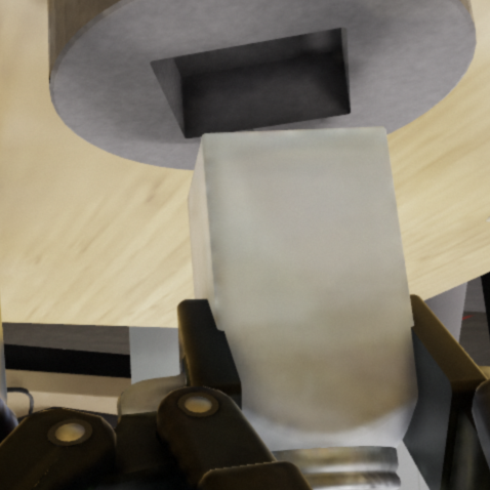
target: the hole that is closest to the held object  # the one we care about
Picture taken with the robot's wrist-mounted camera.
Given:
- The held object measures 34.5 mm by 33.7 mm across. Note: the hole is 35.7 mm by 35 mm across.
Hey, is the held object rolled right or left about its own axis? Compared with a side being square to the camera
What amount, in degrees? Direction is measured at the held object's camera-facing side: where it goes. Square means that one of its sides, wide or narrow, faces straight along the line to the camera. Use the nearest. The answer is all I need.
12.8° right
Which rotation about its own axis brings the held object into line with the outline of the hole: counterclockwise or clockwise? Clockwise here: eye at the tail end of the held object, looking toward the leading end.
counterclockwise
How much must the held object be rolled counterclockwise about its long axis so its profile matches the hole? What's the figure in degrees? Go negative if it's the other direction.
+15.9
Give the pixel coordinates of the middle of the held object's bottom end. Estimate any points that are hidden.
(277, 164)
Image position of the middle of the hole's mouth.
(256, 89)
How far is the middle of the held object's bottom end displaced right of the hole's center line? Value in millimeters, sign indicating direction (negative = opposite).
+3
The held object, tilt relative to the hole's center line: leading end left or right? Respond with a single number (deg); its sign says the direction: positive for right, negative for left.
-0.3
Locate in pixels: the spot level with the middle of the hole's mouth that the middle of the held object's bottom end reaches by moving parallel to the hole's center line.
(272, 108)
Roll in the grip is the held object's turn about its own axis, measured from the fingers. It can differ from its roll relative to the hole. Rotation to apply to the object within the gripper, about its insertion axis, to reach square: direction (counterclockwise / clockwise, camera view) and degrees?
counterclockwise, 1.5°
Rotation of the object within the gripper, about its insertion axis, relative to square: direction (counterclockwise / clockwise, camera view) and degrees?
clockwise, 1.5°
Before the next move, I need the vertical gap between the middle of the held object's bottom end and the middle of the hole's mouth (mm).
13
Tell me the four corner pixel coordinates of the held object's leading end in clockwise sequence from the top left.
(201, 131), (386, 124), (340, 191), (186, 197)
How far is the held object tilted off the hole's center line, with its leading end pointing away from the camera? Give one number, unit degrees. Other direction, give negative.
-0.9
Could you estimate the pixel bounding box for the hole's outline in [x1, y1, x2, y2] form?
[148, 26, 350, 139]
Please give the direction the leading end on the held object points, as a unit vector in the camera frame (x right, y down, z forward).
[-0.05, -0.96, 0.27]
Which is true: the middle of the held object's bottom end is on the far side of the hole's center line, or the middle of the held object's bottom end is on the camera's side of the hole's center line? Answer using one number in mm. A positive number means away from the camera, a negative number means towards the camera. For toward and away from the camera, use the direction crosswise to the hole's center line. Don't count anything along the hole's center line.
+9
